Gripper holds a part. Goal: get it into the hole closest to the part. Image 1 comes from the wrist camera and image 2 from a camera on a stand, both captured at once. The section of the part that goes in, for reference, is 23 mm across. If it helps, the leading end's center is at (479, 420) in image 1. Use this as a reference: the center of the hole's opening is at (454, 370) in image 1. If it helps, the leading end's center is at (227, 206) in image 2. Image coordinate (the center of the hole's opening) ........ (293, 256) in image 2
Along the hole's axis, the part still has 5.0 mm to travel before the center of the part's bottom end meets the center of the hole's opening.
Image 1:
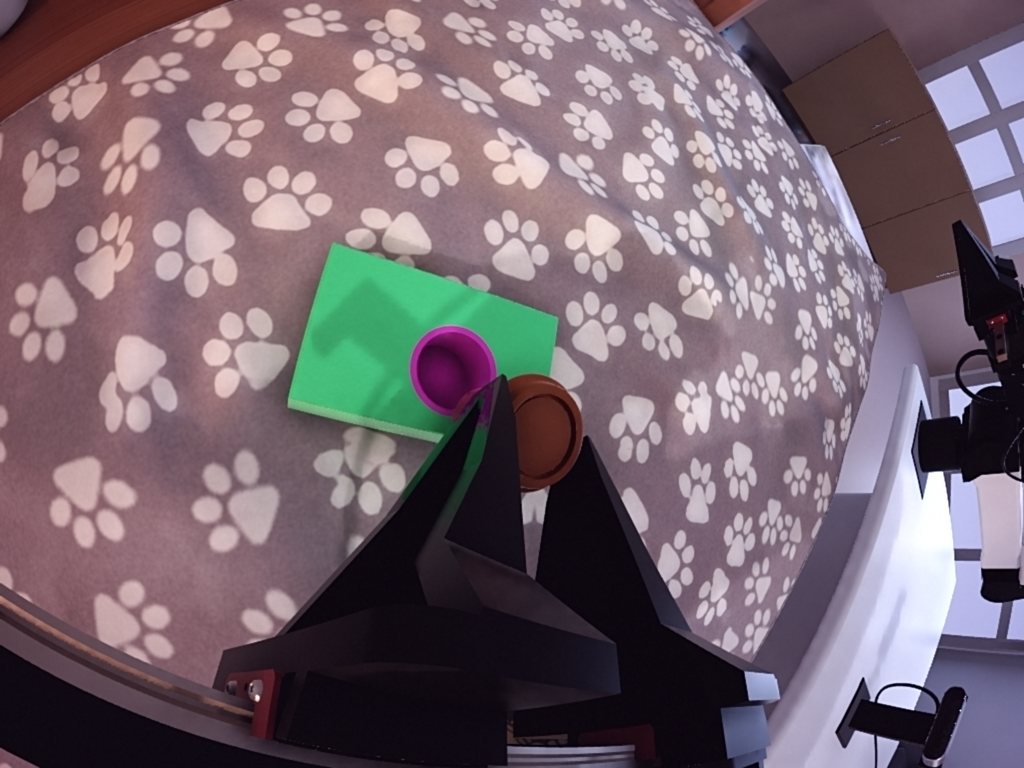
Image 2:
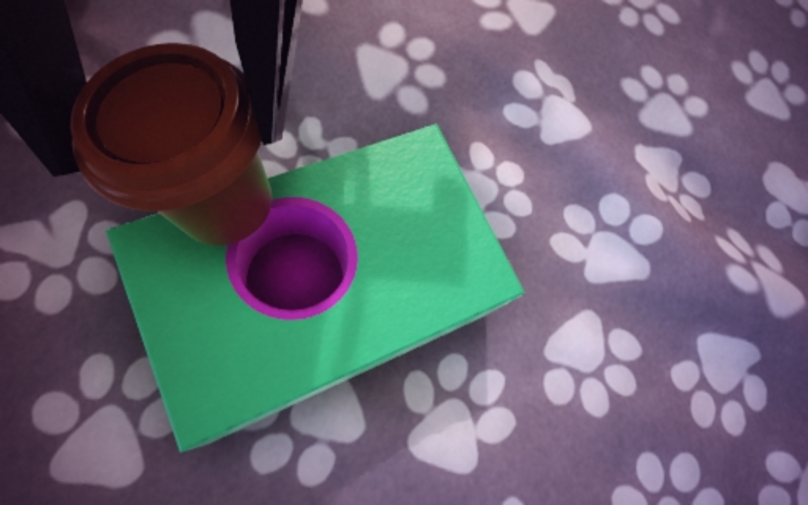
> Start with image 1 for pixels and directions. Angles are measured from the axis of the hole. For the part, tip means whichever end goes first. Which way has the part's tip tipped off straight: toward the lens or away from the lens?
Toward the lens, by 2°.
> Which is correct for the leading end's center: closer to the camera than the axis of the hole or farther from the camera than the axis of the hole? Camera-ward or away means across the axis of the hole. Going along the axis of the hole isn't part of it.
Farther
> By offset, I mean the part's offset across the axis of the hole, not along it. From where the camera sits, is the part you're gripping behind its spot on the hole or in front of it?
Behind
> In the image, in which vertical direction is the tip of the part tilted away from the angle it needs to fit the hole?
Up
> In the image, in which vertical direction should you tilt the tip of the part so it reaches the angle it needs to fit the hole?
Down
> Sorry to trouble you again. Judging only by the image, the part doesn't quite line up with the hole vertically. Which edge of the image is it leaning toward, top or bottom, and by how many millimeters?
Bottom, 16.8 mm
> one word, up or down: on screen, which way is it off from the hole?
down
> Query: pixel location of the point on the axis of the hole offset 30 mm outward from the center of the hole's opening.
(495, 351)
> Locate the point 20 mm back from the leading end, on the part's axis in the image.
(516, 430)
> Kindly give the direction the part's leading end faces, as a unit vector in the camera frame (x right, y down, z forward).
[-0.54, -0.06, 0.84]
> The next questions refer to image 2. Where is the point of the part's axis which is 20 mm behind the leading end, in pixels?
(188, 151)
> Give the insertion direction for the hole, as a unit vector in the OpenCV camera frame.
[-0.18, 0.31, 0.94]
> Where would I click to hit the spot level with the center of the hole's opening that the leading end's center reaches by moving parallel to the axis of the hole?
(231, 214)
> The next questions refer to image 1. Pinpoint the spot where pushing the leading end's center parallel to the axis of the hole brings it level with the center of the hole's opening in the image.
(473, 421)
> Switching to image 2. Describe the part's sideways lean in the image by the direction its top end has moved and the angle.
Left, 9°
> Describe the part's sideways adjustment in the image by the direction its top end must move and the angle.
Right, 9°
